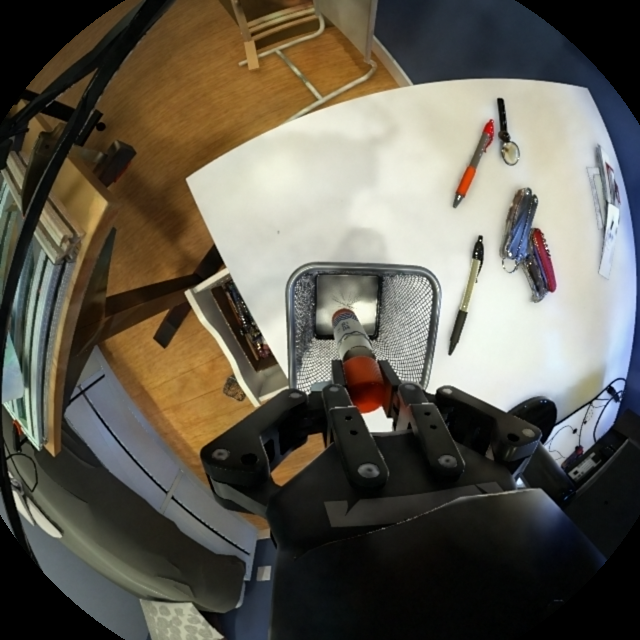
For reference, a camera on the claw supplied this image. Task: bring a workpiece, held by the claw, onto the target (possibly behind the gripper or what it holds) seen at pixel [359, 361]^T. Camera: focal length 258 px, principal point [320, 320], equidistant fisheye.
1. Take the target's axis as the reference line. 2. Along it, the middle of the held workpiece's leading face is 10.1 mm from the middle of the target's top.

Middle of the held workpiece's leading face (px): [359, 373]
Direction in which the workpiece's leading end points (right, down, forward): [-0.01, -0.44, 0.90]
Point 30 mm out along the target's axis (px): [366, 383]
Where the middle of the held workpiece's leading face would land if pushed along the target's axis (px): [357, 366]
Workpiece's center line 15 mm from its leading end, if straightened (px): [363, 384]

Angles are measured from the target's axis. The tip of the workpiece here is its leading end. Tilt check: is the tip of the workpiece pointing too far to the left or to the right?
right

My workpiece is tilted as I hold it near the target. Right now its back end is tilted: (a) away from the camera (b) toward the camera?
a
